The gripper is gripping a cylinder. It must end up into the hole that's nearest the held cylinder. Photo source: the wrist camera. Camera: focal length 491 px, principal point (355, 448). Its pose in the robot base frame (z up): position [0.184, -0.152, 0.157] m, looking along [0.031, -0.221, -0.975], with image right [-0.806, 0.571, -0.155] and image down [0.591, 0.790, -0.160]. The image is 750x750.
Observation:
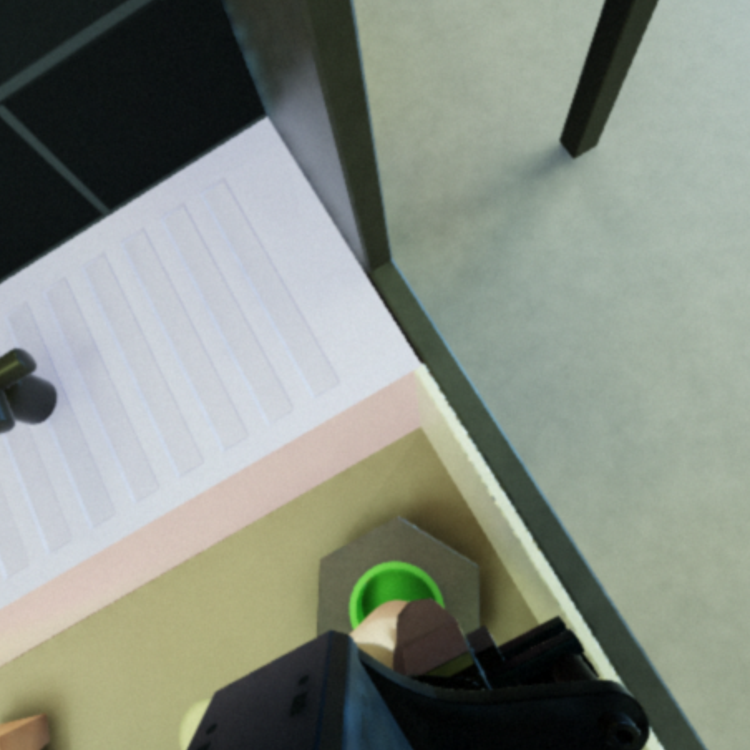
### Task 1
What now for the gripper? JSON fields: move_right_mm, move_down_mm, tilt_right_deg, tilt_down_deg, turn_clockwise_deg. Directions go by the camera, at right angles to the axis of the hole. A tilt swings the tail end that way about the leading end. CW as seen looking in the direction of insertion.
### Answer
{"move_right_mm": -1.2, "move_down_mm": -10.0, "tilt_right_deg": 1, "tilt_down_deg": 1, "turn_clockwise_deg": 0}

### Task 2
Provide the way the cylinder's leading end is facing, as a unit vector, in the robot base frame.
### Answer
[0.00, 0.03, -1.00]

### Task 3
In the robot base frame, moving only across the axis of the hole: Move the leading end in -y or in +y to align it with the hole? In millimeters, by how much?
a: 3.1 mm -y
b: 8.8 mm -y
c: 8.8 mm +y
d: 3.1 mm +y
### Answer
b

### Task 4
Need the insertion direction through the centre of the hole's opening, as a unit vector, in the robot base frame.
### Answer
[0.00, 0.00, -1.00]

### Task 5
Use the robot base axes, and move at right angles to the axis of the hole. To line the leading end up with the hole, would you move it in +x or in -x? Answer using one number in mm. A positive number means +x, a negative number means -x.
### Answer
-4.8
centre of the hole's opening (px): (396, 610)
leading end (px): (398, 636)
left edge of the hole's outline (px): (356, 609)
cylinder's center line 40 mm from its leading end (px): (388, 658)
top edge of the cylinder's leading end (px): (398, 600)
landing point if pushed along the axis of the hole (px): (399, 634)
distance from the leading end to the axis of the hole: 10.1 mm
